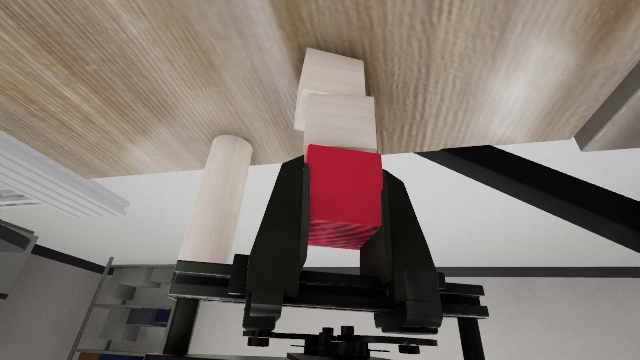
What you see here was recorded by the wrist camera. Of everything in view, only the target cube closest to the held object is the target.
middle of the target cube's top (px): x=337, y=167
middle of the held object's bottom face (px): x=337, y=168
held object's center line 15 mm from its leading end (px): x=336, y=200
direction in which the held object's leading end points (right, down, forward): [0.04, -0.87, 0.49]
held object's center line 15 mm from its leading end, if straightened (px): x=336, y=200
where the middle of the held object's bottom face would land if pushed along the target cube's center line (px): x=337, y=159
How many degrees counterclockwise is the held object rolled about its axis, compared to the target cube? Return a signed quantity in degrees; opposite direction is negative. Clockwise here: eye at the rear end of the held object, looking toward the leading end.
-10
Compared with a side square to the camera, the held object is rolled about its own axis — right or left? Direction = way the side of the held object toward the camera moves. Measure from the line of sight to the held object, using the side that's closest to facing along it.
right
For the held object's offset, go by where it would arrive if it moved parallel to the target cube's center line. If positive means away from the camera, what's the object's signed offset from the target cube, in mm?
-5.9 mm
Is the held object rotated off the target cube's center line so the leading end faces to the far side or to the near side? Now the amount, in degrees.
near side, 1 deg
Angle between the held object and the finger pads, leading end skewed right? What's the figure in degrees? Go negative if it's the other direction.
0
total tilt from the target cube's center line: 1 deg
